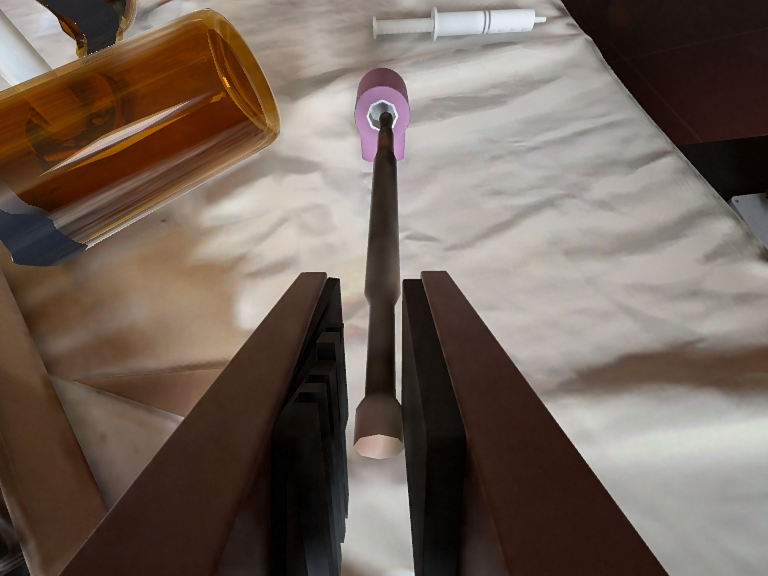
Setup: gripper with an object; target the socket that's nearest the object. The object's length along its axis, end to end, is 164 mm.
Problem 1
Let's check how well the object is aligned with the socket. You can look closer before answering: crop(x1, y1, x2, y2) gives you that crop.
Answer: crop(340, 50, 440, 150)
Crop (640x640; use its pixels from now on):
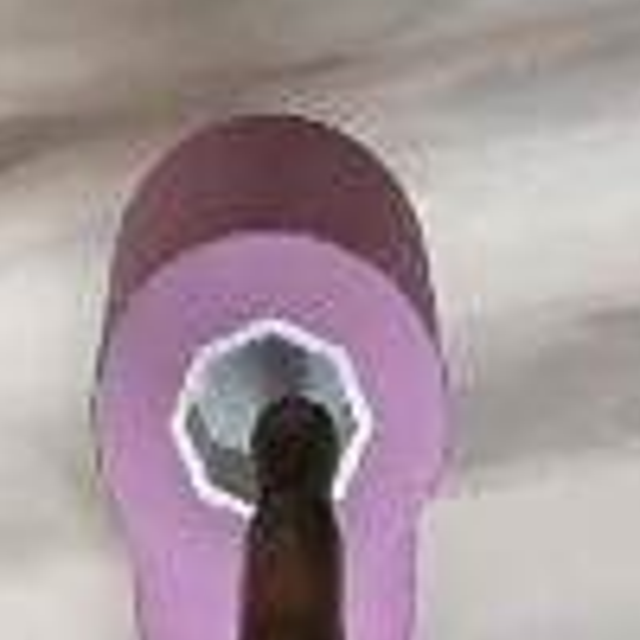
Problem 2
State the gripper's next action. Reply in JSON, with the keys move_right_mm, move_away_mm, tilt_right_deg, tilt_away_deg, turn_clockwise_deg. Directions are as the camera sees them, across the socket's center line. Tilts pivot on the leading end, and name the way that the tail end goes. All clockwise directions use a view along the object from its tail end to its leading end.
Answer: {"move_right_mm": -1.8, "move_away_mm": 0.0, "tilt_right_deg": 1, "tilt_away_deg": 1, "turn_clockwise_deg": 0}
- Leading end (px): [294, 437]
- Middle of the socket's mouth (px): [271, 424]
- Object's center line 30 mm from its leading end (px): [291, 593]
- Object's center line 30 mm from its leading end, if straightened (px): [299, 603]
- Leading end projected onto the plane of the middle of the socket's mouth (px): [294, 424]
